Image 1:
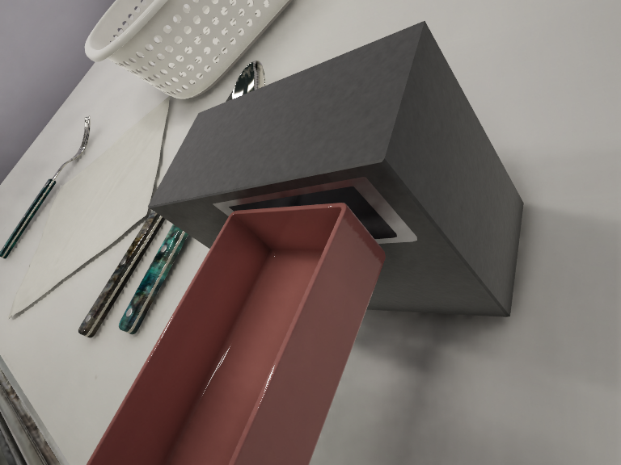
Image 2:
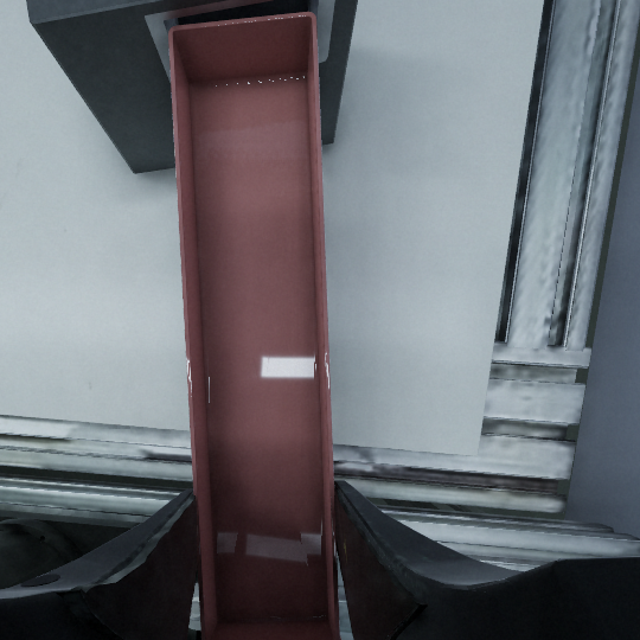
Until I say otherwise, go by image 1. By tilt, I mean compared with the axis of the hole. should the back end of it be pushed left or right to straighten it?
right
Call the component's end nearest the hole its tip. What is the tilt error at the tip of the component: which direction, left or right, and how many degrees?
Right, 5°
